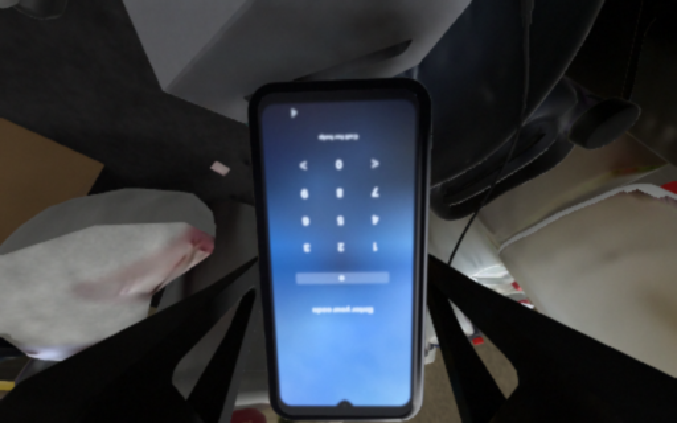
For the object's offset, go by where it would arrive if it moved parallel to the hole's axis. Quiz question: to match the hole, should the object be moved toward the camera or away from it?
Away from it

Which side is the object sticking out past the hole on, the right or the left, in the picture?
right

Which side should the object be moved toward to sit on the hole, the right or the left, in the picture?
left

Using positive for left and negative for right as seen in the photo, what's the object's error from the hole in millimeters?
-4.4 mm

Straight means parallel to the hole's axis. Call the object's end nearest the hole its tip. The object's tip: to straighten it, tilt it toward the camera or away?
Toward, by 7°.

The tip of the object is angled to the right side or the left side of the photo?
It is angled to the right side.

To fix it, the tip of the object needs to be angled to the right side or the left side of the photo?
It needs to be angled to the left side.

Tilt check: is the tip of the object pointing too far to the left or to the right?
right
